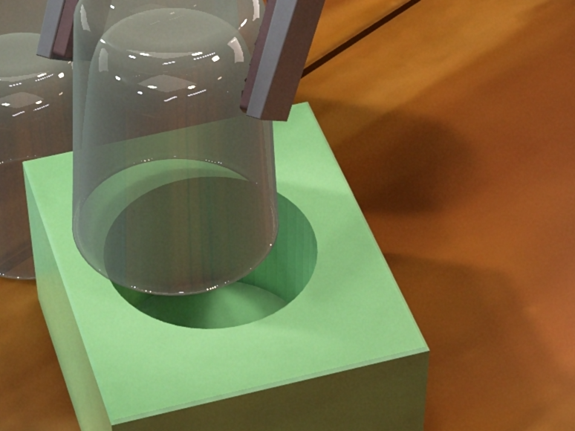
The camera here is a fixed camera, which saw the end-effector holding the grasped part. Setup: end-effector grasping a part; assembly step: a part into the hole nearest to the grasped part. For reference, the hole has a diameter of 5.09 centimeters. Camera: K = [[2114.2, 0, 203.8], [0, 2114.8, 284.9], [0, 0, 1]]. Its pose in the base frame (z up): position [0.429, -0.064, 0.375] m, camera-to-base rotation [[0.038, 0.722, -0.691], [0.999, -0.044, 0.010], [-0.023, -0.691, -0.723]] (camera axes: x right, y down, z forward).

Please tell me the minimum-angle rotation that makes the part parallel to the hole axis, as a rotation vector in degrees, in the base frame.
[1, 2, 0]
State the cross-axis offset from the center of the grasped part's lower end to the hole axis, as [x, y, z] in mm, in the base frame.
[5.3, 8.0, 0.0]
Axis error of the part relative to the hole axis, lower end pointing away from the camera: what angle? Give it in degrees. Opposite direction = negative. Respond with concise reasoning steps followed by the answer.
If it were straight, the part would be seen about 45° from end-on
It's seen about 47° from end-on
Its tail end leans 47 - 45 = 2° further from the camera, so its lower end points nearer to the camera
Answer: -2
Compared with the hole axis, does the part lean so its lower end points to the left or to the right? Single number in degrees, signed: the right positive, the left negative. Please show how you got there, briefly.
Lower end at [175, 225]
50 mm back along its center line: [171, 60]
If it were straight, that would be at [168, 64]
The difference has a component of 3.4 px to the right
At about 4.51 px/mm, that's 3.4 / 4.51 = 0.8 mm
Its tail end leans asin(0.8 / 50) = 1° that way, so its lower end points to the left
Answer: -1
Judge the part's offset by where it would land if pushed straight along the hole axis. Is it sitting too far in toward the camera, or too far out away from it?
Too far out away from it
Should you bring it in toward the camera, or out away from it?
In toward the camera
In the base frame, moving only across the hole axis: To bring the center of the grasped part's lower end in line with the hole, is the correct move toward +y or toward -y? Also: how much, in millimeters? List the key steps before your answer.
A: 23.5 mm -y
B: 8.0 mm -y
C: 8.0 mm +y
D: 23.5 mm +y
Move to the right ≈ 8.1 mm, along [0.01, 1.00, 0.00]
Move further from the camera ≈ -5.3 mm, along [-1.00, 0.01, 0.00]
y: 8.1 × 1.0 + -5.3 × 0.01 = 8.0 mm
Answer: C
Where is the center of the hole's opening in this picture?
[210, 250]
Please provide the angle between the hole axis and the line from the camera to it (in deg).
45°
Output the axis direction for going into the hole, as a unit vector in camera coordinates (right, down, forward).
[0.02, 0.69, 0.72]
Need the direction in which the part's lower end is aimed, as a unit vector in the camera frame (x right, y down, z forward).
[0.01, 0.71, 0.70]
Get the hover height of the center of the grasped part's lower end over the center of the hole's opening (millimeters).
3.6 mm
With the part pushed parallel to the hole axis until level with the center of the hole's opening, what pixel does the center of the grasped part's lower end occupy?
[176, 235]
